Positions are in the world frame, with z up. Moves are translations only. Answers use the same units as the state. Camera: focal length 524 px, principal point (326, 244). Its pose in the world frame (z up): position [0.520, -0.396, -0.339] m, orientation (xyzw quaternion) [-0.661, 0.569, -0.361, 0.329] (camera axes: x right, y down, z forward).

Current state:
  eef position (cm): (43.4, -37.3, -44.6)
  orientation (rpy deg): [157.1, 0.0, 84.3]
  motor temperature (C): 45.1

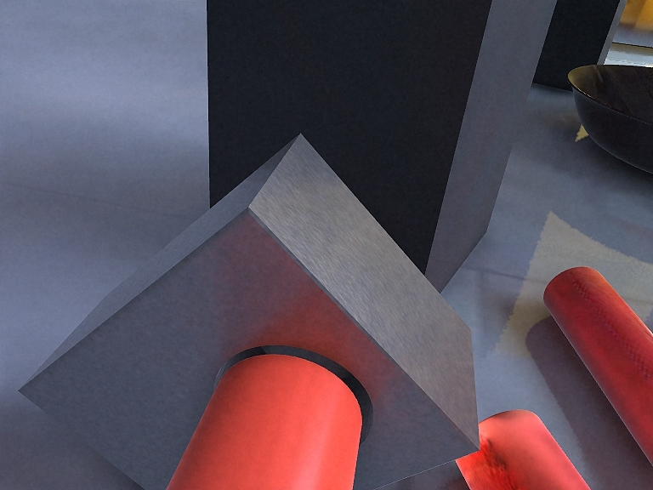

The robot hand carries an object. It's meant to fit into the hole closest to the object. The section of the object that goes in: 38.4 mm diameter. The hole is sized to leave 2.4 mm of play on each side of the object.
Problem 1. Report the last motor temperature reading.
45.1 C

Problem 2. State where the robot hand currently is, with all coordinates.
(43.4, -37.3, -44.6)
